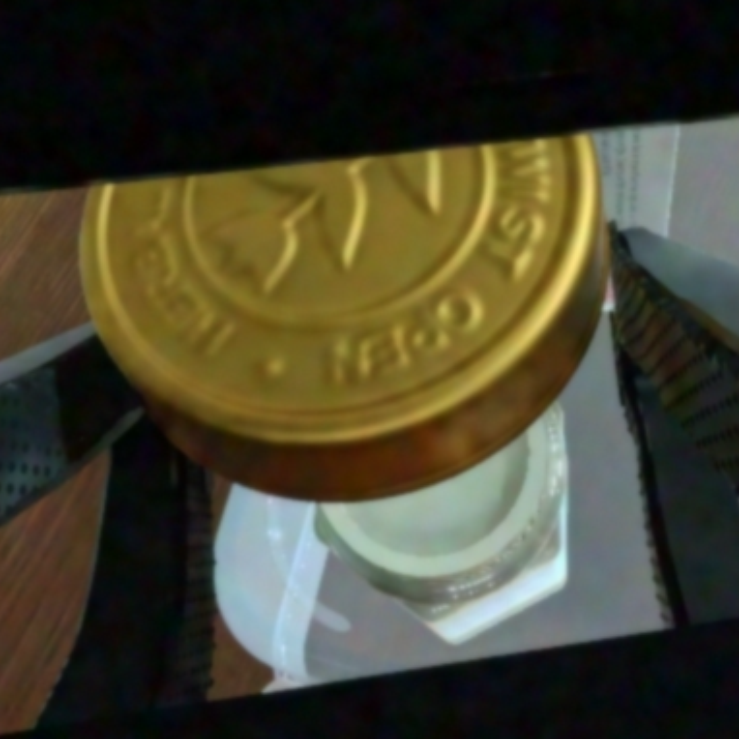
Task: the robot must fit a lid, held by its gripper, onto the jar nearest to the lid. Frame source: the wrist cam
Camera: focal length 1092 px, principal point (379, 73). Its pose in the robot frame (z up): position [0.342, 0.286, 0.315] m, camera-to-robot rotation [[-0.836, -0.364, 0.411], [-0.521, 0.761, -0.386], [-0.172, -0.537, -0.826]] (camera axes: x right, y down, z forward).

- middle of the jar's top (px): (427, 447)
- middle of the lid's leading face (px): (356, 252)
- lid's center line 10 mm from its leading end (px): (331, 183)
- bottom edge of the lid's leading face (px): (346, 506)
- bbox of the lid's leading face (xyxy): [115, 61, 609, 506]
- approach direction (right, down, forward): [0.17, 0.54, 0.83]
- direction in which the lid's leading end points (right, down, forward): [0.16, 0.63, 0.76]
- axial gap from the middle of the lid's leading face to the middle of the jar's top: 85 mm
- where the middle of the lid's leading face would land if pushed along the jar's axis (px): (467, 487)
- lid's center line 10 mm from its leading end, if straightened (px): (330, 197)

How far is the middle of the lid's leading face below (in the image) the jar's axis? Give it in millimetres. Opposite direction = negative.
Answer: +6

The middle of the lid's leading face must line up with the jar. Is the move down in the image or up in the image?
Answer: up

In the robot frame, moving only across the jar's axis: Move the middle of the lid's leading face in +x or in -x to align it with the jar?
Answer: +x

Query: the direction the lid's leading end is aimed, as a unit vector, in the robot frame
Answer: [-0.06, 0.10, -0.99]

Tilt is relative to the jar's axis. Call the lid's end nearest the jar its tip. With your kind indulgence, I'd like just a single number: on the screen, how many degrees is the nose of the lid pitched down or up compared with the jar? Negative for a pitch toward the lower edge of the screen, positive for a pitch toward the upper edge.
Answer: -7°

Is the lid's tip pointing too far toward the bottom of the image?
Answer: Yes

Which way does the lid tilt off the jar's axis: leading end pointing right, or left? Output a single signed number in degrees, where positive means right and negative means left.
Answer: 0

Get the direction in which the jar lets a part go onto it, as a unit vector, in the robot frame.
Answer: [0.00, 0.00, -1.00]

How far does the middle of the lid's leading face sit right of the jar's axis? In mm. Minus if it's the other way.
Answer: +6

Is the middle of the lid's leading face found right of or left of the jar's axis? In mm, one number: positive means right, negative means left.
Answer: +6
